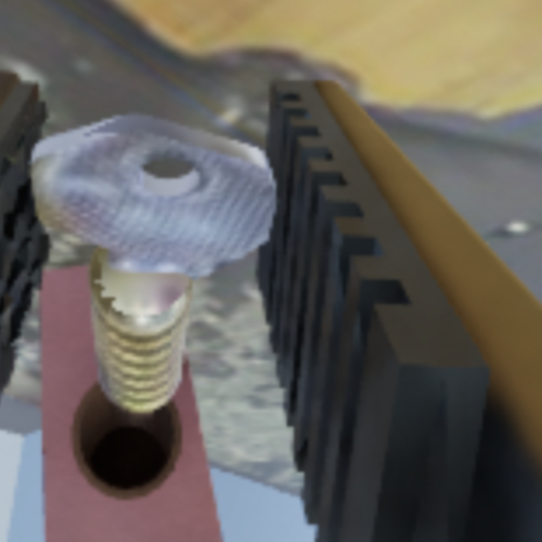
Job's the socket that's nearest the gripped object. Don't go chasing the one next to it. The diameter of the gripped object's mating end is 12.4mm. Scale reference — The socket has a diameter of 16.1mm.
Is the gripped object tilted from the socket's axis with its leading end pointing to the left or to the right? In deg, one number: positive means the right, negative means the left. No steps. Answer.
0
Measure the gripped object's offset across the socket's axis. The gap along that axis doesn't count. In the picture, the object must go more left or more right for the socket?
More left
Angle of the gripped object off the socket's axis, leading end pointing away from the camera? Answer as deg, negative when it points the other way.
0
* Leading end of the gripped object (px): (139, 368)
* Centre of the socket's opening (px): (126, 431)
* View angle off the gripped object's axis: 21°
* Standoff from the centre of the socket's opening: 22.6 mm
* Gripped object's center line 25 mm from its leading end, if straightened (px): (138, 285)
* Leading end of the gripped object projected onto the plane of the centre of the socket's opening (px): (139, 421)
